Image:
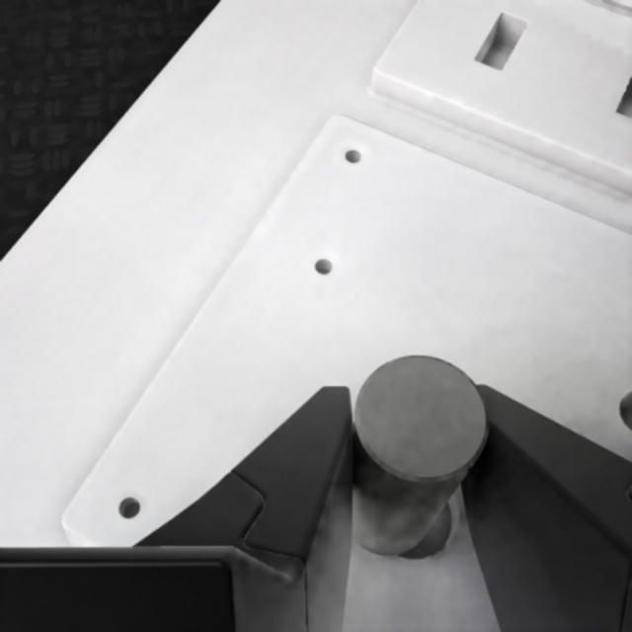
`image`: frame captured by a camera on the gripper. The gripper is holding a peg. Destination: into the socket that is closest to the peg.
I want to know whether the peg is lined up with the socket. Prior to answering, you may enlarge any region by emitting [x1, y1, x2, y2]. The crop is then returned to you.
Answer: [240, 402, 470, 632]
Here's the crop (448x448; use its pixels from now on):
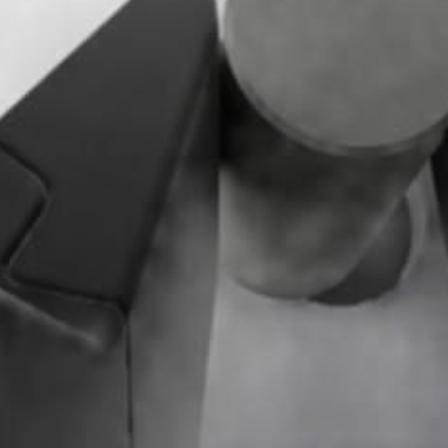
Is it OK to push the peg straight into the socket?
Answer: Not yet. Shift the peg 4.8 mm to the right. Then push it straight in.
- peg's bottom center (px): (283, 209)
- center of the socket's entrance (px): (334, 208)
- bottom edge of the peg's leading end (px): (287, 300)
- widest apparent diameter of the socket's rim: 193 px
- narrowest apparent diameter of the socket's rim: 179 px
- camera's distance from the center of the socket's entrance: 13.8 cm
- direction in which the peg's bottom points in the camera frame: [0.00, 0.46, 0.89]
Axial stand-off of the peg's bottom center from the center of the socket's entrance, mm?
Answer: Unclear from nearly end-on: roughly 0 to 10 mm. A look from the side would help.
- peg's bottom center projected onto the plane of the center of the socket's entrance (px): (282, 211)
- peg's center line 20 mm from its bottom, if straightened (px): (310, 156)
